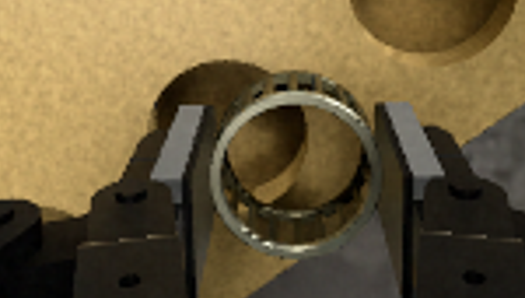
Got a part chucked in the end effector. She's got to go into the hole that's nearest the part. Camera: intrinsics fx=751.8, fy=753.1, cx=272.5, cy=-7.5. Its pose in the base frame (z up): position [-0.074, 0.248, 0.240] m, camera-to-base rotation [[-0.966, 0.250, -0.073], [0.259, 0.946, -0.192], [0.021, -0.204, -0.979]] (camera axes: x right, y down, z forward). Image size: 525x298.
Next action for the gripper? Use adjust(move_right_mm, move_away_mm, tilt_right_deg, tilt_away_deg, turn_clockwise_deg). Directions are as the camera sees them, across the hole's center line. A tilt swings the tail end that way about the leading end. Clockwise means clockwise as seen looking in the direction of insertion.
adjust(-14.7, 0.4, 0, 3, 0)

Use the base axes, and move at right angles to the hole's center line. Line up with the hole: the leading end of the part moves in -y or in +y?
-y

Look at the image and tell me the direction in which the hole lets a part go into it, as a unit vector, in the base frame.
[-0.14, -0.36, -0.92]

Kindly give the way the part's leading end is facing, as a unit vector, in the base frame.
[-0.12, -0.31, -0.94]

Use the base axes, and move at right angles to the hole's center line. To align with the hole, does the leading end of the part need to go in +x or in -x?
+x

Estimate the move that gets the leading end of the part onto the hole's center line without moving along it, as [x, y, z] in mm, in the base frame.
[13.9, -4.7, -0.2]

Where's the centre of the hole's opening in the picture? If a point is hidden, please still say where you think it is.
(227, 138)

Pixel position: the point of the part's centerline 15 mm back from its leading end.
(295, 171)

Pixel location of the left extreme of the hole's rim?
(146, 130)

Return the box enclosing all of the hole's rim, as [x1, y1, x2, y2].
[146, 60, 307, 212]

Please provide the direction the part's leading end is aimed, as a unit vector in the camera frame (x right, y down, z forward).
[0.02, -0.14, 0.99]

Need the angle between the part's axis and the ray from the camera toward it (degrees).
19°

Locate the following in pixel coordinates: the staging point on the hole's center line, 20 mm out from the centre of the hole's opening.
(218, 177)

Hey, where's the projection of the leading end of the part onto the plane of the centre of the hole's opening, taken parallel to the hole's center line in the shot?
(294, 142)

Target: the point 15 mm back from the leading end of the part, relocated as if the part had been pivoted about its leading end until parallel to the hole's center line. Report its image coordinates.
(295, 176)

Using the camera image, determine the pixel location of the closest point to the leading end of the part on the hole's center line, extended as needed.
(226, 141)
